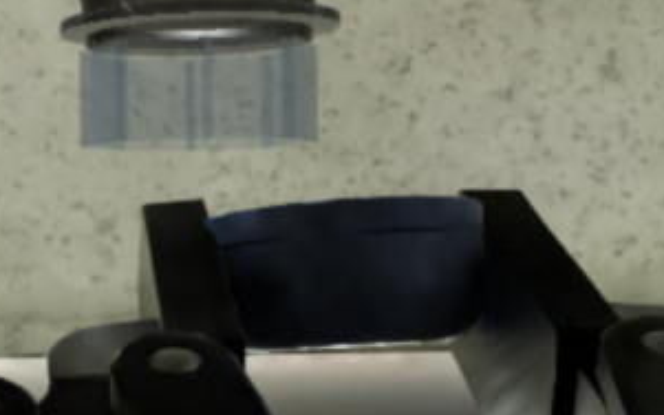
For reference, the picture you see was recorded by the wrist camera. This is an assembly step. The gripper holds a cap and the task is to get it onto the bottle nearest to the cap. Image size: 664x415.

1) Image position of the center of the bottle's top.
[199, 146]
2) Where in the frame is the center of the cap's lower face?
[335, 213]
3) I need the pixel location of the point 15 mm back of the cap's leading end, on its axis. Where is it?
[345, 345]
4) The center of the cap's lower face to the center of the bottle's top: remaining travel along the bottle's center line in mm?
7.9 mm
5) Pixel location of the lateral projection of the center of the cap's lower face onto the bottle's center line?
[200, 214]
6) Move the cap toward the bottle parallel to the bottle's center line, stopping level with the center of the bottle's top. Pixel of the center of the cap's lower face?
[334, 144]
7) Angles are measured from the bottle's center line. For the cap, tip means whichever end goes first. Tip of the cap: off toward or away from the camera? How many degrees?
Away, 5°
